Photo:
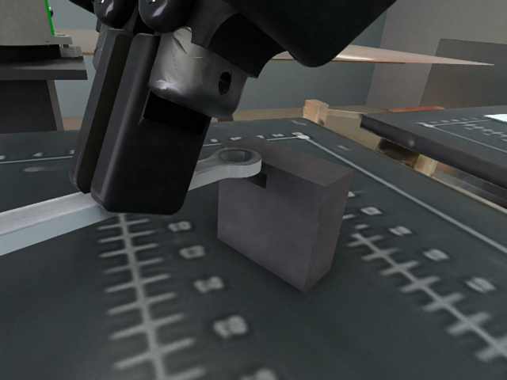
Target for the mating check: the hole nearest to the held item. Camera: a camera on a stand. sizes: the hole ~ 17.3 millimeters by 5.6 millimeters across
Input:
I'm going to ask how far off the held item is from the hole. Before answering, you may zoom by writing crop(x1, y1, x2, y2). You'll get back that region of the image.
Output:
crop(190, 90, 320, 220)
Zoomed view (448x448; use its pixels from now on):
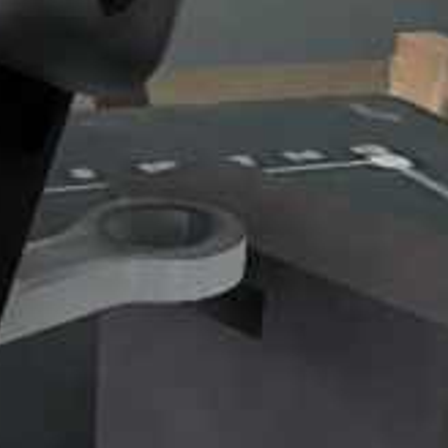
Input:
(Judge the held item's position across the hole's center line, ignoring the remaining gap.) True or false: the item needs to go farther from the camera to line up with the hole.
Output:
True
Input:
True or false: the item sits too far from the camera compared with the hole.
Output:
False
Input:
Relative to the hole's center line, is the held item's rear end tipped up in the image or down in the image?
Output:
Up
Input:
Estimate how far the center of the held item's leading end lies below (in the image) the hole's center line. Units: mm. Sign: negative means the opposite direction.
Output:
-4.9
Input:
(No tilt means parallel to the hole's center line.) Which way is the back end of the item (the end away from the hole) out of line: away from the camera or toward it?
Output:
Away from the camera
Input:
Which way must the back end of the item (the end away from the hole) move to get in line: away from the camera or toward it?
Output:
Toward it
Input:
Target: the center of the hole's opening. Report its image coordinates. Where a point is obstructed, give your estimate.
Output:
(199, 289)
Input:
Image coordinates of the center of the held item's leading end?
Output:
(221, 229)
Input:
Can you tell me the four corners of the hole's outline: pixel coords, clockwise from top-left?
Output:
(142, 240), (265, 292), (260, 341), (139, 286)
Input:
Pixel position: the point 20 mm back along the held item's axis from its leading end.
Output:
(61, 277)
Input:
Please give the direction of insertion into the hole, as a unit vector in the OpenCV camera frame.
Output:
[0.65, -0.31, 0.69]
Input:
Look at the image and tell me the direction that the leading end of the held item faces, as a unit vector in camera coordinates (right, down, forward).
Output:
[0.70, -0.28, 0.66]
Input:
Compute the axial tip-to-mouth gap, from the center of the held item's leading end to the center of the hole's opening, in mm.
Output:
1.8 mm
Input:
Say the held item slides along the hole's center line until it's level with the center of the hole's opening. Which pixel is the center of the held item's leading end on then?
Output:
(233, 225)
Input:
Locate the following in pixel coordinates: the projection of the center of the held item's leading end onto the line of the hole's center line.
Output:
(188, 293)
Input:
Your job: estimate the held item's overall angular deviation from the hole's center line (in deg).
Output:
4 deg
